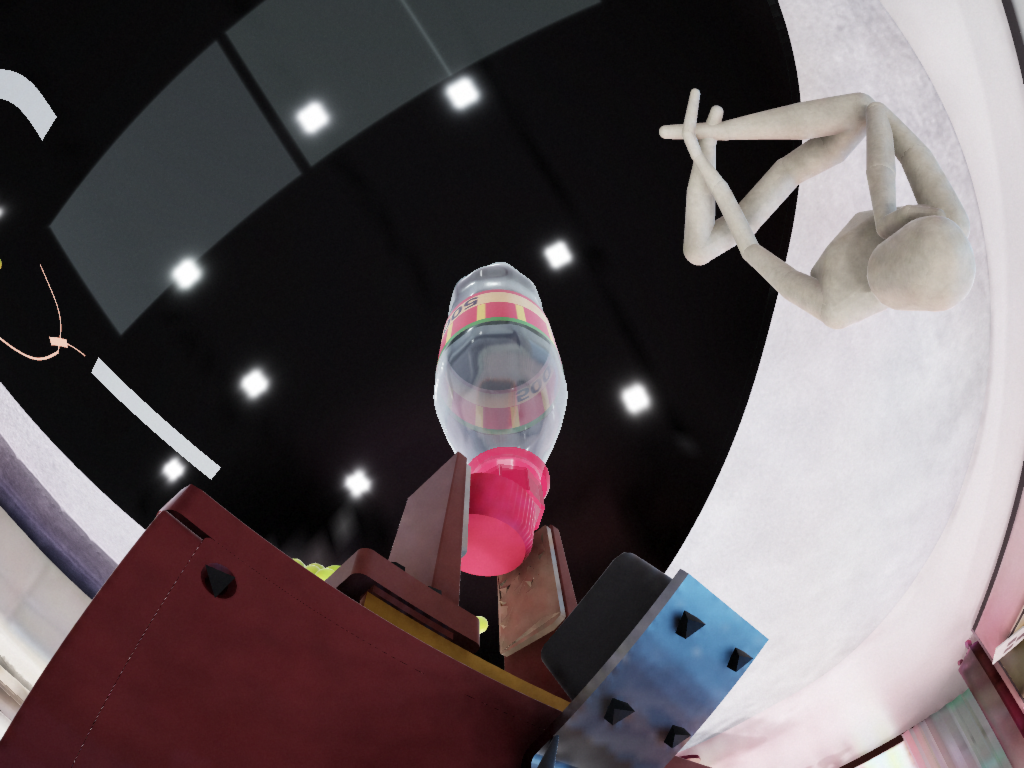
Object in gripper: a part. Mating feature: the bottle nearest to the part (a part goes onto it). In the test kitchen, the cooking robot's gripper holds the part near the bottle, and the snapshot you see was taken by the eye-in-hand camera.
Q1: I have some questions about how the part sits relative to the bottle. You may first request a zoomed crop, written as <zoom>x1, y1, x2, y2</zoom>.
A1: <zoom>380, 400, 580, 600</zoom>
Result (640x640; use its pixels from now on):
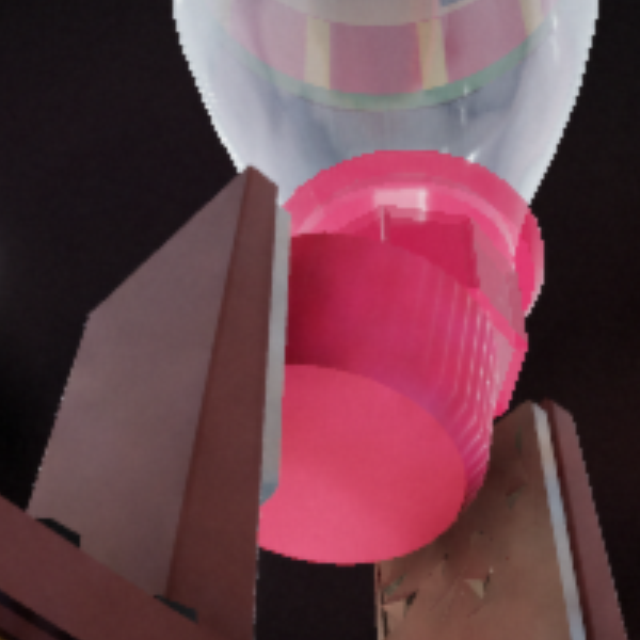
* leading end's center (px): [344, 350]
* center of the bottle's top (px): [410, 366]
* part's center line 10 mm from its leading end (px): [327, 423]
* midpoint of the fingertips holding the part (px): [334, 376]
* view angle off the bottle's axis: 43°
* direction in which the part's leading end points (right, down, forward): [0.12, -0.49, 0.86]
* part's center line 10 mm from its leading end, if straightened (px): [345, 421]
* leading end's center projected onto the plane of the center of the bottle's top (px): [343, 300]
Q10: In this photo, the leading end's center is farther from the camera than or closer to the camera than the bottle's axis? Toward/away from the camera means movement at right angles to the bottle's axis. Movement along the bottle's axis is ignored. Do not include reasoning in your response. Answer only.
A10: closer
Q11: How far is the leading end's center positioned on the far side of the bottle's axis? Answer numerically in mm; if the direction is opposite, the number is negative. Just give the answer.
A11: -9.5
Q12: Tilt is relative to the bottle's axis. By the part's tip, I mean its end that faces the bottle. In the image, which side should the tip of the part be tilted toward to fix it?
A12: Left
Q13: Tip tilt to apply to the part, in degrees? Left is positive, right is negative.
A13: +10°
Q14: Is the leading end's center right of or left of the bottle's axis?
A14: left
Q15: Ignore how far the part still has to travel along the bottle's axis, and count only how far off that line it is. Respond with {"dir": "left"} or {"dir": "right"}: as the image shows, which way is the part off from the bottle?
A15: {"dir": "left"}
